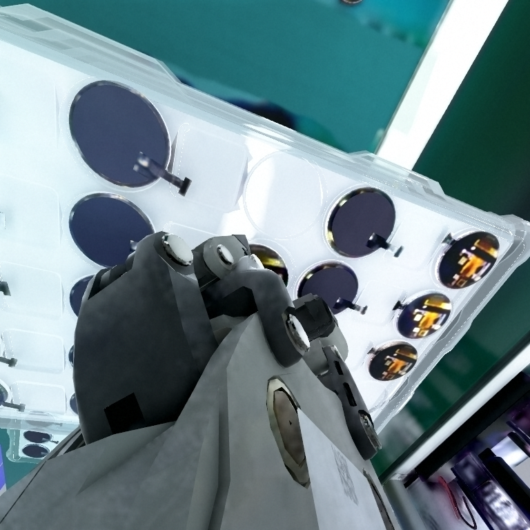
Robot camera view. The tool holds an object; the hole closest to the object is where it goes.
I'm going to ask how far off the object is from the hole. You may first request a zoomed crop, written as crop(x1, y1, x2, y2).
crop(190, 170, 350, 330)
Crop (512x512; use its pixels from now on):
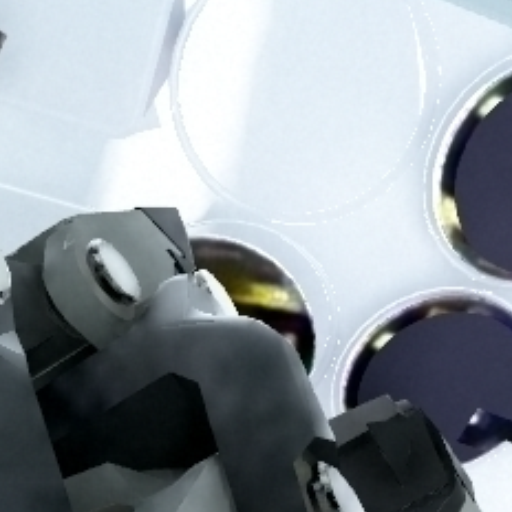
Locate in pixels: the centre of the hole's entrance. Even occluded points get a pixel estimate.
(222, 334)
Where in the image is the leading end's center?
(200, 343)
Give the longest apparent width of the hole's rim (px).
233 px
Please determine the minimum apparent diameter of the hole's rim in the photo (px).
208 px
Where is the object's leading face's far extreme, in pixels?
(212, 440)
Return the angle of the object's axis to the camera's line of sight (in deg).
25°
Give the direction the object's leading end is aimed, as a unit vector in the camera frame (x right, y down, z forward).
[-0.01, -0.37, 0.93]
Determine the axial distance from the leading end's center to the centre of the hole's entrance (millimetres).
6 mm
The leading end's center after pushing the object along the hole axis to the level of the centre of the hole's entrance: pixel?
(199, 330)
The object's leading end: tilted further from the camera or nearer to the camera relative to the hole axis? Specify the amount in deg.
Further, 2°
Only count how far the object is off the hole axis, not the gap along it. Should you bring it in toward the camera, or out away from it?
Out away from it
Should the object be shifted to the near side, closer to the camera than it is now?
No
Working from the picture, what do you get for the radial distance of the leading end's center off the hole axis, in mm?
5 mm
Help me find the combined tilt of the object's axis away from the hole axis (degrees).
5°
